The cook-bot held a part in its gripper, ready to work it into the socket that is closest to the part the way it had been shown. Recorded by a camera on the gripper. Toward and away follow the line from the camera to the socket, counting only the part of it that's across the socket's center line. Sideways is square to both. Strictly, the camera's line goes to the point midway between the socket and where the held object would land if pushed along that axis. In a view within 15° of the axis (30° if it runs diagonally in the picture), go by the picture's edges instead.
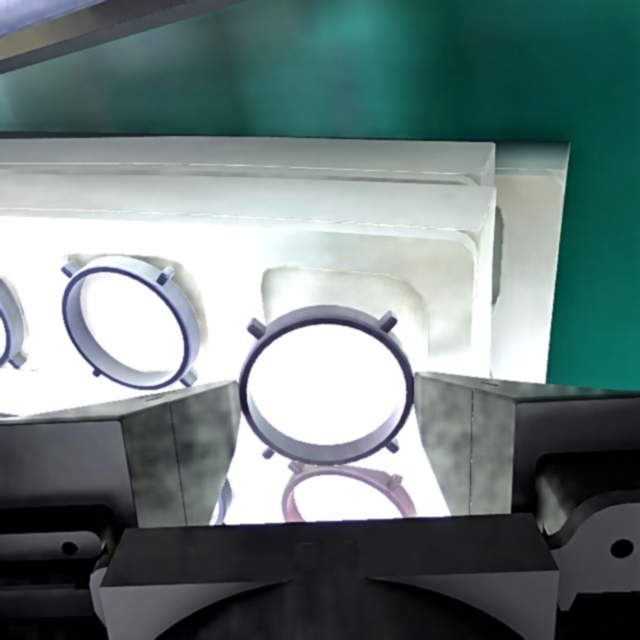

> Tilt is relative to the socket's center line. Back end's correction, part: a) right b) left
b
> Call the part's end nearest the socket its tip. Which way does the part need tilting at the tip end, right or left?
Right
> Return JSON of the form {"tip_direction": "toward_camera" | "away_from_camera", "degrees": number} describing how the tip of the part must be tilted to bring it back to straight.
{"tip_direction": "toward_camera", "degrees": 12}
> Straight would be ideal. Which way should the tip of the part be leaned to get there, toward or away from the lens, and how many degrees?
Toward the lens, 12°
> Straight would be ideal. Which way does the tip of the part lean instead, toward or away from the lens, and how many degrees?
Away from the lens, 12°
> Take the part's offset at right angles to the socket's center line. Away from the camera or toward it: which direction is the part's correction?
Toward the camera.
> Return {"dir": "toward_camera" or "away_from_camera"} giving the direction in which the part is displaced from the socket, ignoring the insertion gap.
{"dir": "away_from_camera"}
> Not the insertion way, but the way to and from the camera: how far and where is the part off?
0.7 mm too far from the camera
